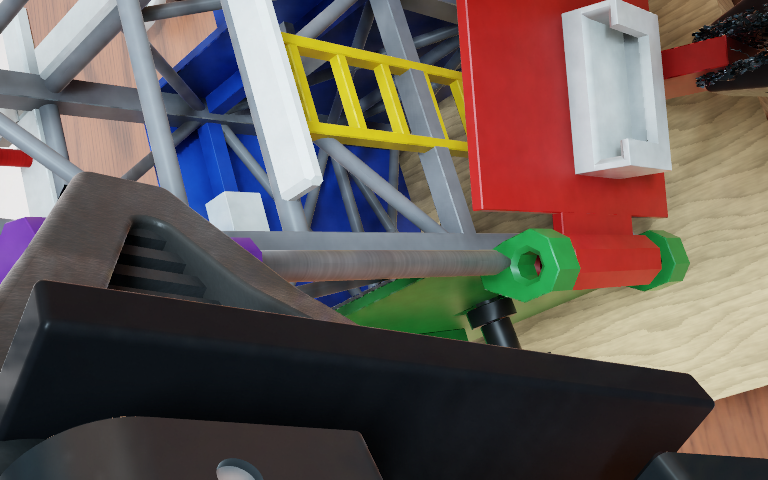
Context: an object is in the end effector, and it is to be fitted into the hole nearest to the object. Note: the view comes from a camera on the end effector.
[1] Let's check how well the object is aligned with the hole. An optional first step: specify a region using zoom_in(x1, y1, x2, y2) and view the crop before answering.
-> zoom_in(430, 180, 560, 310)
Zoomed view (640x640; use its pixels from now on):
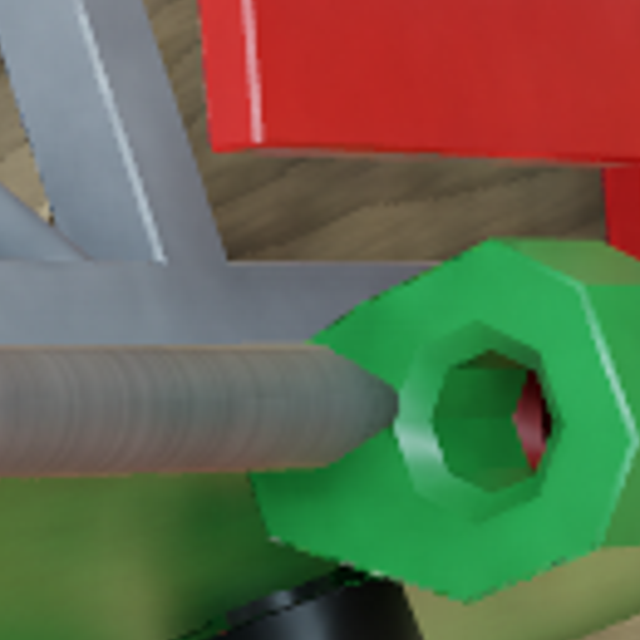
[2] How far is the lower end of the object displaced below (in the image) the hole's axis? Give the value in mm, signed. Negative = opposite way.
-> -1.0
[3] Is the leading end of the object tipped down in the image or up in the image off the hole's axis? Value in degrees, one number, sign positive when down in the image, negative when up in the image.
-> 0
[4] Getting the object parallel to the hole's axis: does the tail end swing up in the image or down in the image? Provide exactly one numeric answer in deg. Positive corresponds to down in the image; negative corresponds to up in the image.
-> 0
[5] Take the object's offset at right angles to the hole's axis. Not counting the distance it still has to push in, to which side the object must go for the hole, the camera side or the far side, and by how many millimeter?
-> To the camera side, 4.8 mm.
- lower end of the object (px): (383, 404)
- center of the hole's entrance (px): (476, 422)
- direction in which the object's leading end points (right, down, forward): [0.68, 0.01, 0.73]
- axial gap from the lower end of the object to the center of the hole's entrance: 0.9 mm
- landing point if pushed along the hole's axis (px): (393, 404)
